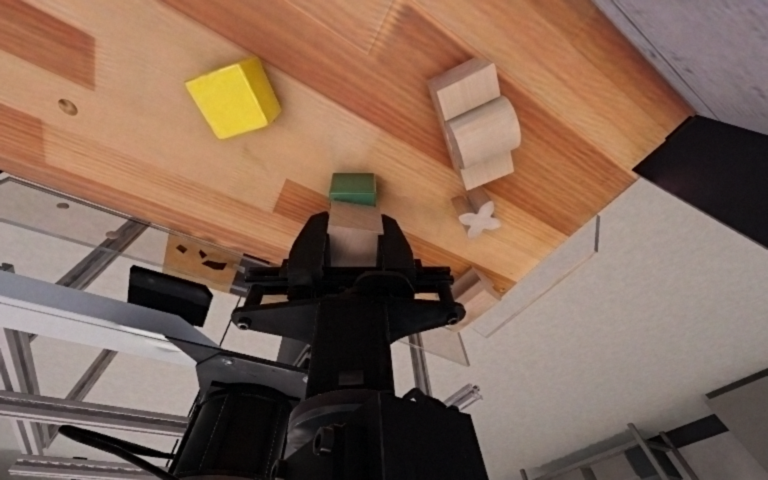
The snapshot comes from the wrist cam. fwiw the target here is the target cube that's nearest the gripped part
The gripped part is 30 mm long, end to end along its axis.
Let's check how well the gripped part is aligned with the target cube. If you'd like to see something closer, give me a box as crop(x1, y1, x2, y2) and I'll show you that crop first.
crop(290, 180, 400, 290)
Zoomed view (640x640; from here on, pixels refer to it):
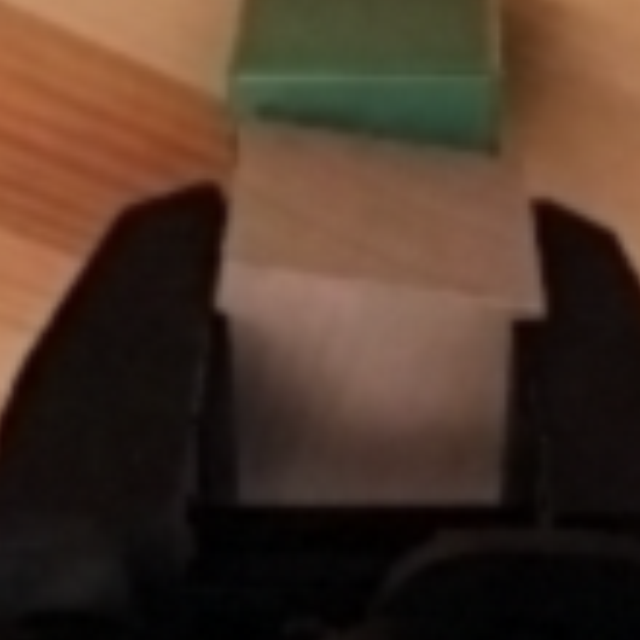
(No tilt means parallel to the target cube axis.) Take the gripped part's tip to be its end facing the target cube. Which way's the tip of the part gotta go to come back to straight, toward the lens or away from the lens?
Toward
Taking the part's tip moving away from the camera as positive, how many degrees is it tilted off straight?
2°
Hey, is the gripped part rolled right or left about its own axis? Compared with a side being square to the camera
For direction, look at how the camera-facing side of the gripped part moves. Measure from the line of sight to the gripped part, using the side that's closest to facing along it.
Right
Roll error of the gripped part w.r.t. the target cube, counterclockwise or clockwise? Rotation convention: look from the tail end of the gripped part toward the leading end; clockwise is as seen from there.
Clockwise
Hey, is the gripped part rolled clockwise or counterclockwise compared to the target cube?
Clockwise
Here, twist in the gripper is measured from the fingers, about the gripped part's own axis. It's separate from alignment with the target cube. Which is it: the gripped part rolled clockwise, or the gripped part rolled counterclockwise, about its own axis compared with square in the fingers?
Clockwise
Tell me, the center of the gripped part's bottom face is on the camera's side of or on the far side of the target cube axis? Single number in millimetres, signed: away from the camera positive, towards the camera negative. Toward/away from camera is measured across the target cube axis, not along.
6
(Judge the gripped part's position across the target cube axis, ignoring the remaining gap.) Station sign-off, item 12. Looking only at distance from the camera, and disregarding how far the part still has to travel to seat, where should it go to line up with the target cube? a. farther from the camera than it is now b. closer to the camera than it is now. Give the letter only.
b
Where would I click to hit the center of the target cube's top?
x=367, y=189
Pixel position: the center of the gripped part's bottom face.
x=366, y=251
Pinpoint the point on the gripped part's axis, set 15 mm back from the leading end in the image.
x=364, y=328
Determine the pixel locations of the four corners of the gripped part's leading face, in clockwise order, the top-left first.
x=243, y=113, x=525, y=155, x=475, y=375, x=215, y=342
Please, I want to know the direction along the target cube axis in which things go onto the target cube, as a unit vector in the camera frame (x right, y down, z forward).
[-0.06, -0.61, 0.79]
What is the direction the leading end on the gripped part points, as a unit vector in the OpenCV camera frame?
[-0.08, -0.57, 0.82]
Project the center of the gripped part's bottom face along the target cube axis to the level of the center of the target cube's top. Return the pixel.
x=366, y=237
